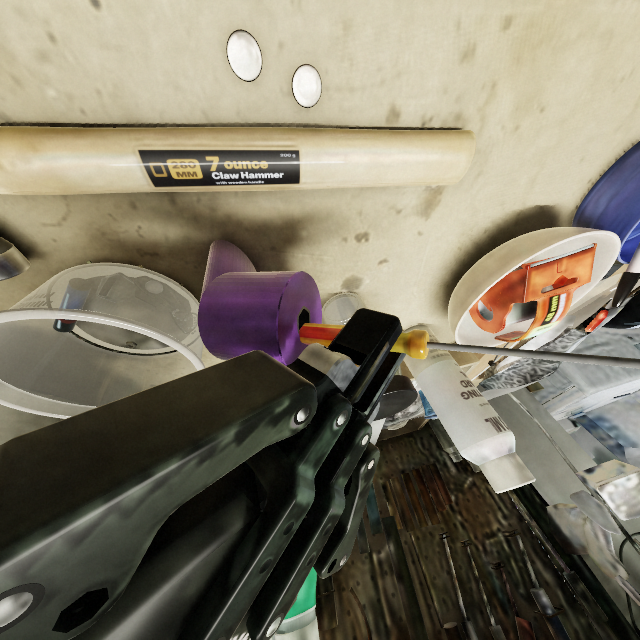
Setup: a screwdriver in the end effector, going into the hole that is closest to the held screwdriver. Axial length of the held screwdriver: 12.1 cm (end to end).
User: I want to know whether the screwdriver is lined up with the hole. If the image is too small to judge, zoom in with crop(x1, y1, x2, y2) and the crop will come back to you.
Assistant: crop(260, 290, 360, 390)
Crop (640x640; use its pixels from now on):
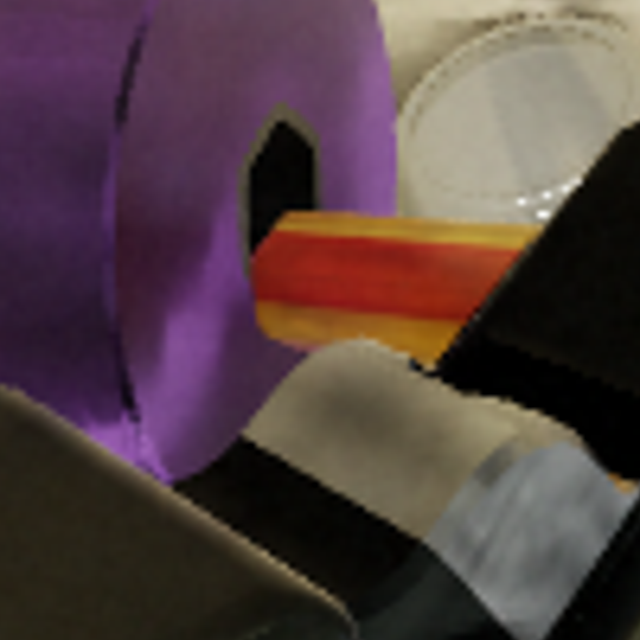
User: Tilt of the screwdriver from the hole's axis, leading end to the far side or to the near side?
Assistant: far side
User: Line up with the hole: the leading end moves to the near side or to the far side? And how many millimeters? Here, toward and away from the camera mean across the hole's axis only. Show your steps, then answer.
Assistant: Leading end at (287, 279), hole at (283, 203)
Gap along the axis ≈ 1.8 mm
Pushed straight in, it lands at (268, 278)
Its miss has a component of 8.7 px to the near side
Scale that way ≈ 5.07 px/mm
Offset = 8.7 / 5.07 = 1.7 mm
So: far side, 1.7 mm
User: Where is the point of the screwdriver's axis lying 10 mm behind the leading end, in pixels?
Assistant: (383, 288)
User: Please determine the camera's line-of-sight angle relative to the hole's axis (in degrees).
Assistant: 65°
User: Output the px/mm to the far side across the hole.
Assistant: 5.0
